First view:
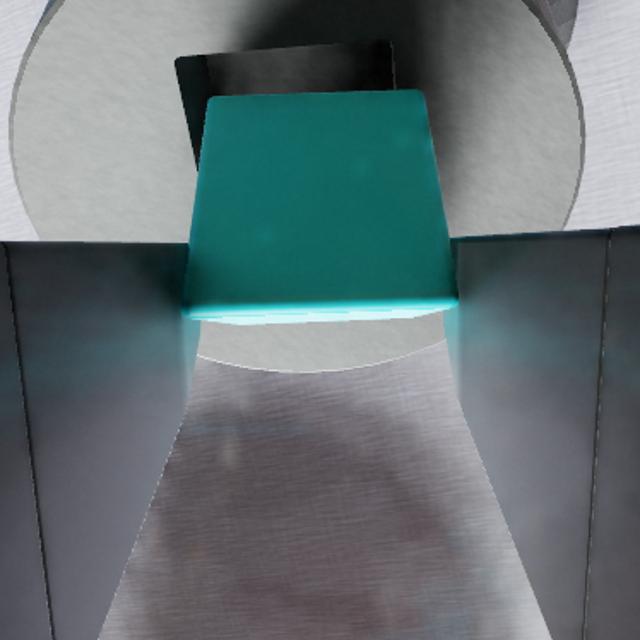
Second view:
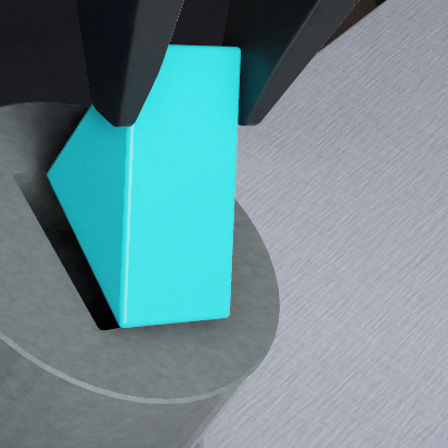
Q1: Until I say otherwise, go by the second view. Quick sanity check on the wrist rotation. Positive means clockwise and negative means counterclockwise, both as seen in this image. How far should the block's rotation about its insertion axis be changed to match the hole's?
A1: -4°
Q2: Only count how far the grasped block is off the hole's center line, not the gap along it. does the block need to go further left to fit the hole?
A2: yes
